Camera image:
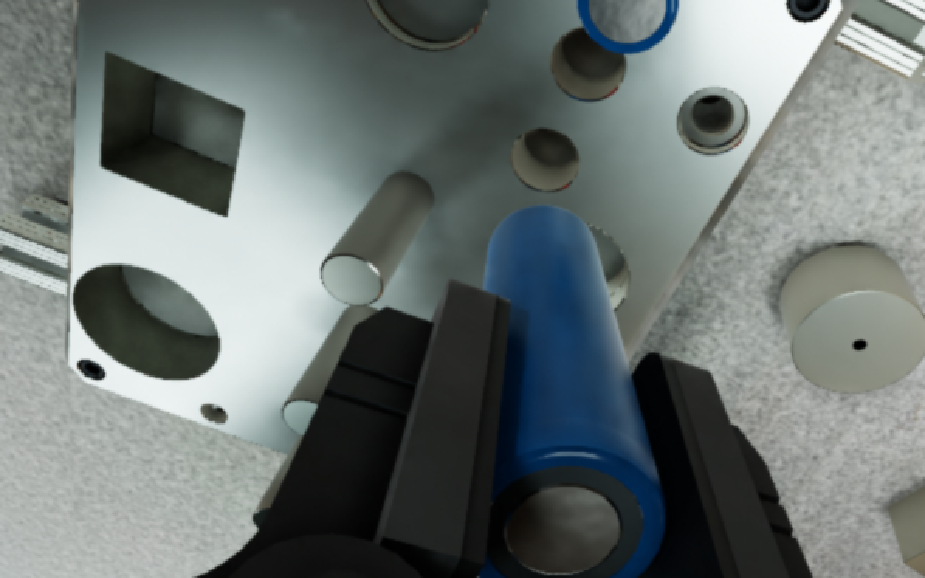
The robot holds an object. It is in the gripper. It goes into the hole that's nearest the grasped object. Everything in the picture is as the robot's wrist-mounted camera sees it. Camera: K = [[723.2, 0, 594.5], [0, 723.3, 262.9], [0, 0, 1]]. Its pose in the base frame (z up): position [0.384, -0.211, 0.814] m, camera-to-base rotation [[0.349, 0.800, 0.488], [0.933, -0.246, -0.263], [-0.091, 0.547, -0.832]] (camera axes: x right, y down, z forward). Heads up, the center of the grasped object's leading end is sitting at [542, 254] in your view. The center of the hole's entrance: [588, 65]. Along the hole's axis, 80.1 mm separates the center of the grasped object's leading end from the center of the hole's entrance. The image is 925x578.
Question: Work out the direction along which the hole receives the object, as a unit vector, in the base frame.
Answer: [0.00, 0.00, -1.00]

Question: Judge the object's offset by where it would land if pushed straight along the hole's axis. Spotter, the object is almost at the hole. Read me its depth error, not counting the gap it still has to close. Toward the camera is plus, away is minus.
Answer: -5.8 mm

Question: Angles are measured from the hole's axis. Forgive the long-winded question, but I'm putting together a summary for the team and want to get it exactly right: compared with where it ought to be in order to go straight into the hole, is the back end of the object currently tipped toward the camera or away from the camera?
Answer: Toward

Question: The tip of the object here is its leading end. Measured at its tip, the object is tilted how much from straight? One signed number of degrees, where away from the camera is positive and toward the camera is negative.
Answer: +13°
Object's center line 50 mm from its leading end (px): [556, 436]

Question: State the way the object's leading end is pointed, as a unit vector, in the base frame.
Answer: [0.11, -0.24, -0.97]

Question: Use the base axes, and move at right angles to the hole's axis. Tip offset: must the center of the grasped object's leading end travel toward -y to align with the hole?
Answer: No
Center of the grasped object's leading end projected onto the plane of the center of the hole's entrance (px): [589, 88]

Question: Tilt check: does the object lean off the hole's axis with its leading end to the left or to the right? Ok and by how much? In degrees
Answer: Left, 7°

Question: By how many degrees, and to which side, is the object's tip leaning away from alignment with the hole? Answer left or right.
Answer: 7 degrees, left
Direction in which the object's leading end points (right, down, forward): [-0.10, -0.38, 0.92]

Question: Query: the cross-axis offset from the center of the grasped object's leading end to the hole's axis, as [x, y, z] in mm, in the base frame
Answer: [-5.8, 1.9, 0.0]
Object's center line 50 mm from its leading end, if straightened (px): [472, 502]
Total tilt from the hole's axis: 15°
